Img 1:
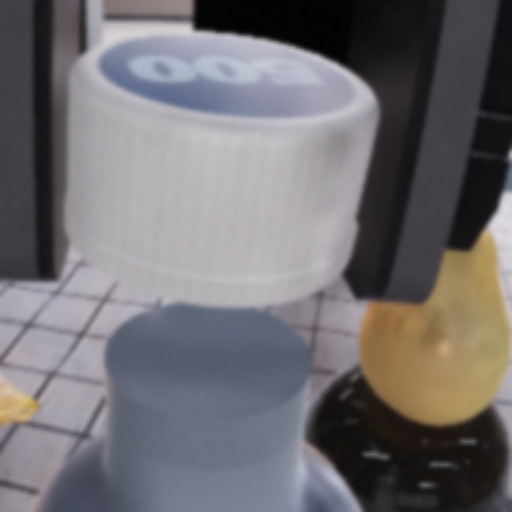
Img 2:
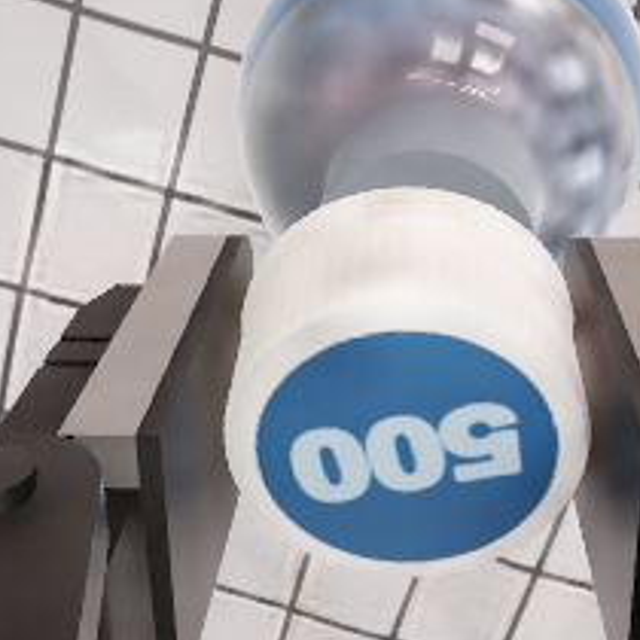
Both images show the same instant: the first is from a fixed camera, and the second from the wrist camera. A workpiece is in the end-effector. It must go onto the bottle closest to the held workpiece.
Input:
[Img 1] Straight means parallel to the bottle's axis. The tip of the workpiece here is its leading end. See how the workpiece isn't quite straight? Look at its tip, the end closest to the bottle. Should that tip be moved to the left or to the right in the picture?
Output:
Right

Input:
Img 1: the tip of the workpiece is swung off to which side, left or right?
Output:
left

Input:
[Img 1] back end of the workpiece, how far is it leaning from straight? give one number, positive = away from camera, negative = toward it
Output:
-7.0°

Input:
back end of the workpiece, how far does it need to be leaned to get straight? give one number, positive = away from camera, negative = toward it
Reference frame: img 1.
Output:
+7.0°

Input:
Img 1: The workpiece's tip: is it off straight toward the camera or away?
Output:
Away, by 7.0°.
